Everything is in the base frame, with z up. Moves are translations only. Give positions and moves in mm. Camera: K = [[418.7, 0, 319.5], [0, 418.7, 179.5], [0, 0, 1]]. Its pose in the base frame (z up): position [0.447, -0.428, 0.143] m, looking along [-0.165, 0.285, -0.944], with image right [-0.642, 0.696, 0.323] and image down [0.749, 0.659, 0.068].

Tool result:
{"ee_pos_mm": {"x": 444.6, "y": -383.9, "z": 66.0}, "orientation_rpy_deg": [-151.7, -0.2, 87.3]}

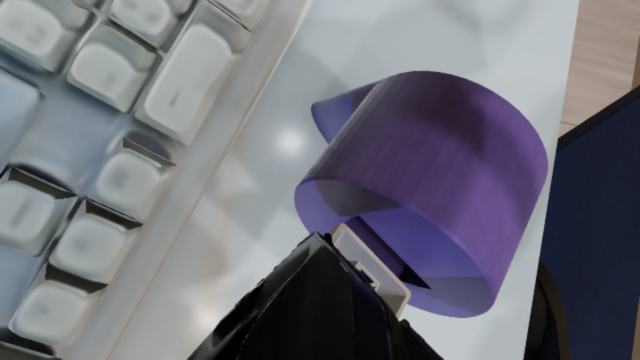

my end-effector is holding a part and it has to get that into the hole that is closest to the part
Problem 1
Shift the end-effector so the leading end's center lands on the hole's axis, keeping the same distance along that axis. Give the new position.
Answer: {"x": 443.9, "y": -382.6, "z": 68.5}
